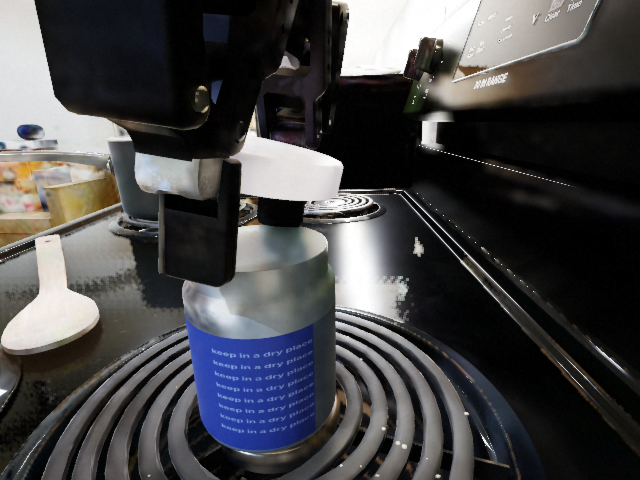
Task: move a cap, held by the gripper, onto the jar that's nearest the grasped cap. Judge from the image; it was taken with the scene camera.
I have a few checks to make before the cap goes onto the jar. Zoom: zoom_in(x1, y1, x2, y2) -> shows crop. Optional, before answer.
zoom_in(100, 30, 410, 340)
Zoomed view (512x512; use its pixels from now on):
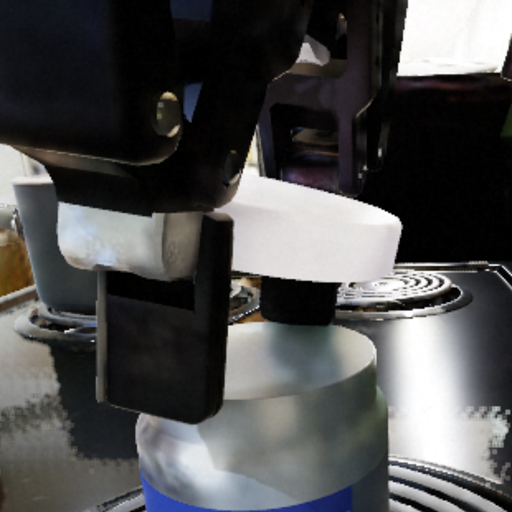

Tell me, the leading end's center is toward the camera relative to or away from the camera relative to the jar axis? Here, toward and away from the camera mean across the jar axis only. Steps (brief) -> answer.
Leading end at (250, 239), jar at (261, 351)
Gap along the axis ≈ 29.1 mm
Pushed straight on, it lands at (261, 360)
Its miss has a component of 8.7 px toward the camera
Scale that way ≈ 1.3 px/mm
Offset = 8.7 / 1.3 = 6.7 mm
=> toward

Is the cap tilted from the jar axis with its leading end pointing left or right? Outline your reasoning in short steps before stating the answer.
Leading end at (250, 239)
10 mm back along its center line: (257, 194)
If it were straight, that would be at (246, 193)
The difference has a component of 11.0 px right
At about 4.61 px/mm, that's 11.0 / 4.61 = 2.4 mm
Its rear end leans asin(2.4 / 10) = 14° that way, so its leading end points left
=> left

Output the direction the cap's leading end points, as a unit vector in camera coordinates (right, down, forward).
[-0.21, 0.93, 0.31]
